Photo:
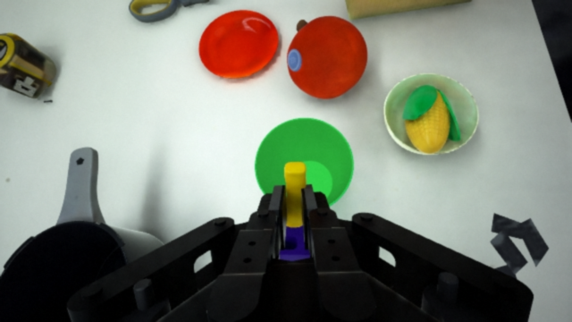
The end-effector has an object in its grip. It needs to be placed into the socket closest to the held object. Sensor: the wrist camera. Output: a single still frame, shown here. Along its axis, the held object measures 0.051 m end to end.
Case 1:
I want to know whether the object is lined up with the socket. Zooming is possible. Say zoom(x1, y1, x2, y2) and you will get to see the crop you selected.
zoom(250, 170, 360, 280)
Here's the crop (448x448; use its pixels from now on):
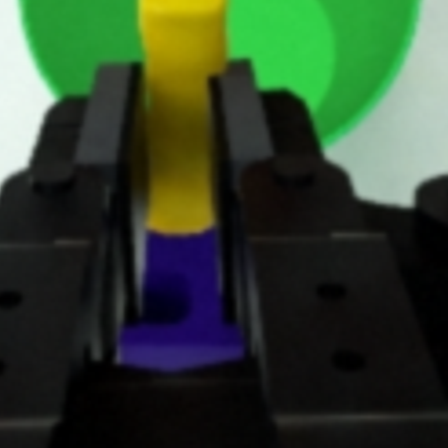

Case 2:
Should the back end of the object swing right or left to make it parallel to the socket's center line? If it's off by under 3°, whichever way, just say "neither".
neither

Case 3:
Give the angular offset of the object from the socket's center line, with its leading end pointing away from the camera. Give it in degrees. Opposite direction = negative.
-1

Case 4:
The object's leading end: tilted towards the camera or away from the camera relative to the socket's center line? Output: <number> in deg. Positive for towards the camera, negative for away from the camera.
1

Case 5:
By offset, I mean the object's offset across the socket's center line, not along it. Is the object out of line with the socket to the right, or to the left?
right

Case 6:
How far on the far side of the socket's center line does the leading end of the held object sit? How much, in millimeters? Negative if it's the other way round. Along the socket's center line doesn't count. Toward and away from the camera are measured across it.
1.8

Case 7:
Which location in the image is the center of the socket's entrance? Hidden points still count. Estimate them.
(154, 297)

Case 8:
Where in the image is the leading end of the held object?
(179, 214)

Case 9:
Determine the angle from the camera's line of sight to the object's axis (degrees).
36°

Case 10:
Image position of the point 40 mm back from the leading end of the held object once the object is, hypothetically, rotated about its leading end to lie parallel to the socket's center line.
(183, 50)

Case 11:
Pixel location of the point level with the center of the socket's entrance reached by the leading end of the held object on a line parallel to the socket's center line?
(177, 288)

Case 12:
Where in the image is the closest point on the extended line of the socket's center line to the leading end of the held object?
(154, 222)
